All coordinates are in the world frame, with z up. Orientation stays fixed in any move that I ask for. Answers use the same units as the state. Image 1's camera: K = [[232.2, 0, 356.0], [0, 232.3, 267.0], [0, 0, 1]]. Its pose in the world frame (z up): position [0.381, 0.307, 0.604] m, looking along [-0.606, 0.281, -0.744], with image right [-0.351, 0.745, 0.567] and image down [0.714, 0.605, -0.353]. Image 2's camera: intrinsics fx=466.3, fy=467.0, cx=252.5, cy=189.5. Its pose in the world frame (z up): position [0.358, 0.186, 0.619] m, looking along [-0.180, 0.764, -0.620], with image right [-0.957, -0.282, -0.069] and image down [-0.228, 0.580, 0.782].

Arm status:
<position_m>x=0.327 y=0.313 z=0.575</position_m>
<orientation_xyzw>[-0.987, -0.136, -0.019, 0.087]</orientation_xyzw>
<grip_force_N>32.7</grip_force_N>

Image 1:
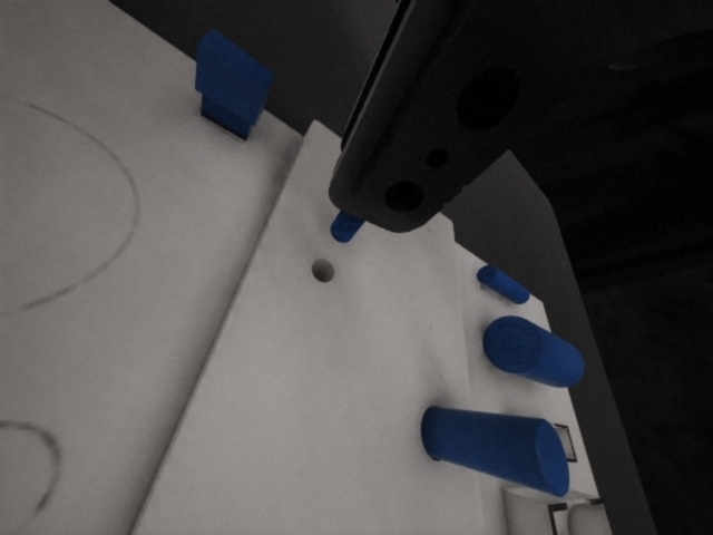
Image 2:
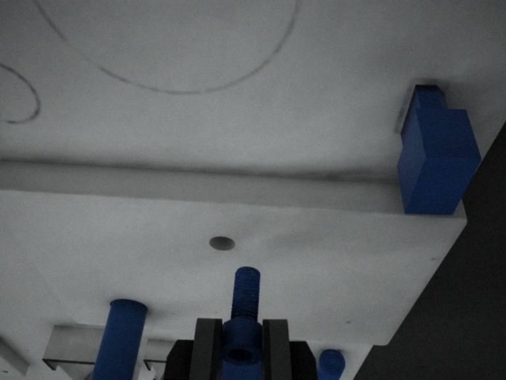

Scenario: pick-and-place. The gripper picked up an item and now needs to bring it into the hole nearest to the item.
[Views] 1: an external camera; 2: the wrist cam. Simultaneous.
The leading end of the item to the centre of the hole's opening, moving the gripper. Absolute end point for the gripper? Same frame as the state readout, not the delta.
x=0.336 y=0.317 z=0.564
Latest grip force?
32.7 N
